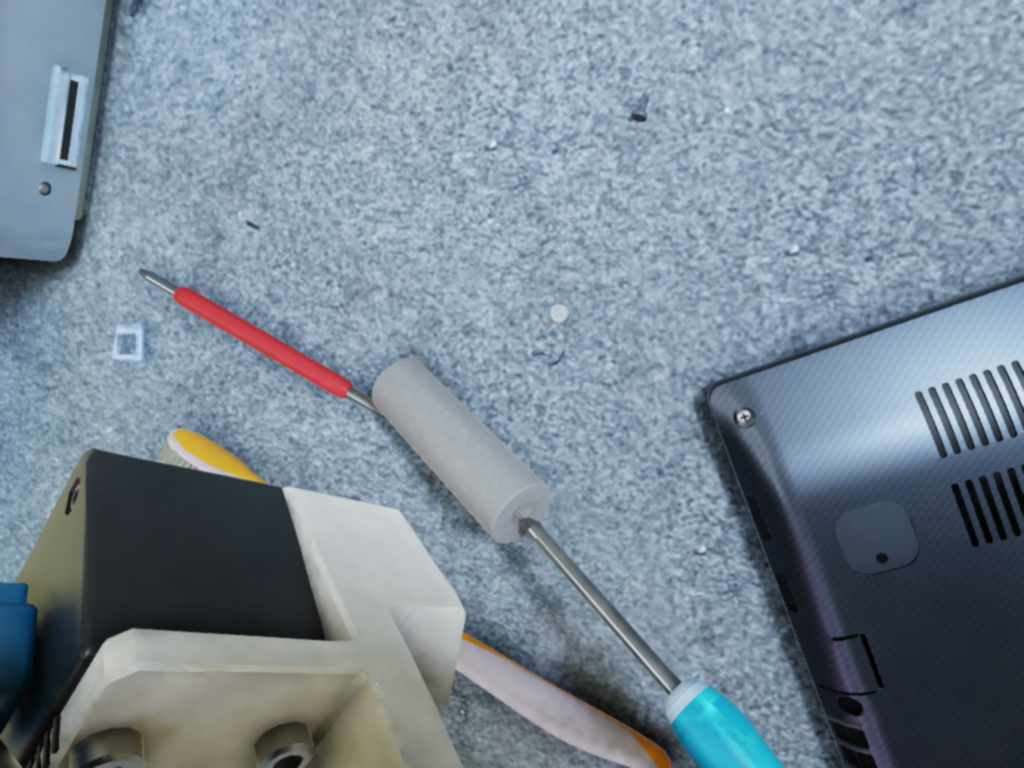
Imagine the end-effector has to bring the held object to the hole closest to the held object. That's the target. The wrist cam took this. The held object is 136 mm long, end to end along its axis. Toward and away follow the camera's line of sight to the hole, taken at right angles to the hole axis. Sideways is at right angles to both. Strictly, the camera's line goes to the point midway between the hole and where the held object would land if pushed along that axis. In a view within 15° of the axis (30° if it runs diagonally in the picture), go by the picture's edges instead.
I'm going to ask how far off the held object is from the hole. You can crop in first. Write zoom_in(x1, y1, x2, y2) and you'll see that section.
zoom_in(480, 470, 620, 610)
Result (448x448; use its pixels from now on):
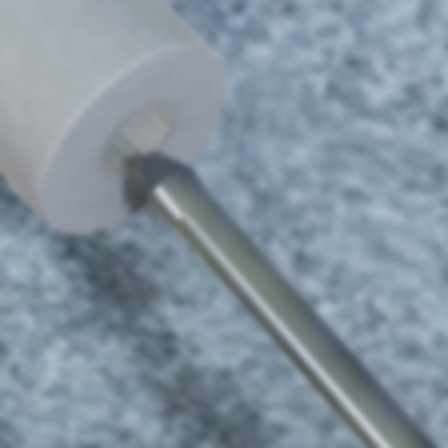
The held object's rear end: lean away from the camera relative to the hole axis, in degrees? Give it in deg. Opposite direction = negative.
+3
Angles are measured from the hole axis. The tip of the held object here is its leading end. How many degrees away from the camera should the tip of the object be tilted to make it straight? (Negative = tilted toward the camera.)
3°
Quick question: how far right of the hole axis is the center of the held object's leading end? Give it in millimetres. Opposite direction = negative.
-0.3
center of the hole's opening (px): (136, 142)
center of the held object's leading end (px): (147, 160)
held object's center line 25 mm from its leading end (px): (365, 399)
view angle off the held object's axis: 66°
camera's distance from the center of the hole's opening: 17.6 cm
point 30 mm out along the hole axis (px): (398, 417)
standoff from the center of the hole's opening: 2.1 mm
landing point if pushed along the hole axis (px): (131, 142)
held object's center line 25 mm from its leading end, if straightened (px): (366, 389)
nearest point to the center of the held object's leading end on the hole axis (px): (153, 160)
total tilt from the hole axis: 3°
